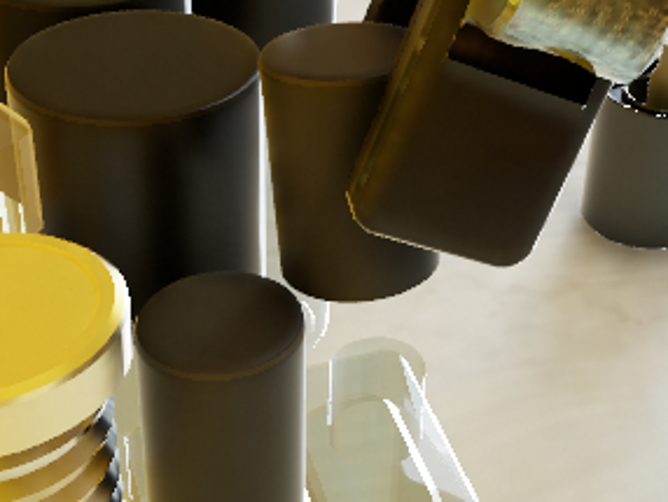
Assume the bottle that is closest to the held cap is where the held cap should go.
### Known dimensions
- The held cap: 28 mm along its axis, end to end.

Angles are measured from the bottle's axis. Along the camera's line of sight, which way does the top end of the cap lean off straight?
Away from the camera

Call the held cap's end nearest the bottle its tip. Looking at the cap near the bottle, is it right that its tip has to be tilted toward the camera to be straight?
No

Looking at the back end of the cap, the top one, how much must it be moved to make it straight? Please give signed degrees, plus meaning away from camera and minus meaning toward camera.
-6°

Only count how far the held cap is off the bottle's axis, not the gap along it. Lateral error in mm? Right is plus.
-2.6 mm

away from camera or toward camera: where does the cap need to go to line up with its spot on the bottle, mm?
away from camera, 1.6 mm

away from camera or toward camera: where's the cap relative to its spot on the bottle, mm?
toward camera, 1.6 mm

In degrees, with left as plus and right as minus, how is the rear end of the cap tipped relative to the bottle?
+6°

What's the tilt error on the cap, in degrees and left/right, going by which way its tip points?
6° right
